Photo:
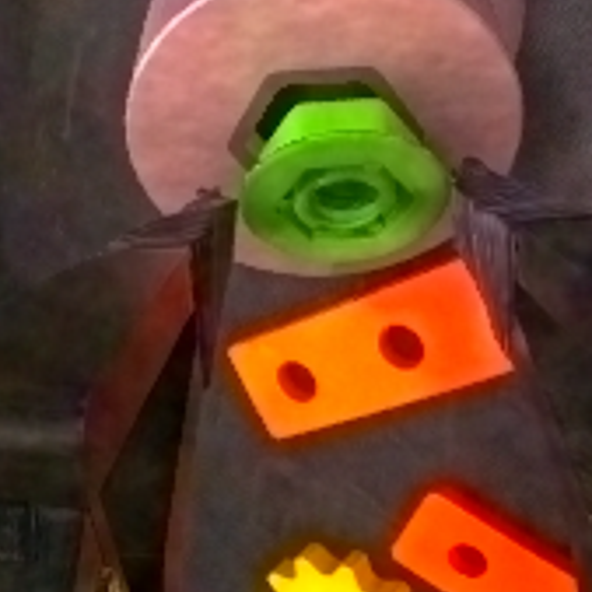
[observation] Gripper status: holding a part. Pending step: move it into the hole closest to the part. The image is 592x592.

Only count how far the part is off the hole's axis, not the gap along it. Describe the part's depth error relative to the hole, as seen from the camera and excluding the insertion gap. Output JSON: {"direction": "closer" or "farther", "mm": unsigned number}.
{"direction": "closer", "mm": 2}

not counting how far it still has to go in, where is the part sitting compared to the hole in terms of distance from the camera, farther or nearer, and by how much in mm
nearer, 2 mm

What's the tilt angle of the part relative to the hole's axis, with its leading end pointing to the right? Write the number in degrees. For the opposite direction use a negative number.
-1

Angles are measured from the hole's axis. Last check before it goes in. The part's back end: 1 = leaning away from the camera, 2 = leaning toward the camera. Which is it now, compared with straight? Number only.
1

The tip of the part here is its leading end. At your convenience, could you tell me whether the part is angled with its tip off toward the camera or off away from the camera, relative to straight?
Toward

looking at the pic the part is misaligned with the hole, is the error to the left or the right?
to the right

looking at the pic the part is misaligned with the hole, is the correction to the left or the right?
to the left

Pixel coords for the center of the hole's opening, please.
(325, 141)

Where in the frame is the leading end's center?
(340, 147)

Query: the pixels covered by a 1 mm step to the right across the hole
5.7

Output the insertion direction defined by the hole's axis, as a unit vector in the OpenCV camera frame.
[-0.06, -0.56, 0.82]

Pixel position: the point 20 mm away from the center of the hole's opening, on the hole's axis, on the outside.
(330, 219)

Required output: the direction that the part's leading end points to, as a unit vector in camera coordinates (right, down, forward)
[-0.08, -0.70, 0.70]

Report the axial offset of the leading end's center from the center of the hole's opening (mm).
4 mm

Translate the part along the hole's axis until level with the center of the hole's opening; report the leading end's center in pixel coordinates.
(338, 131)
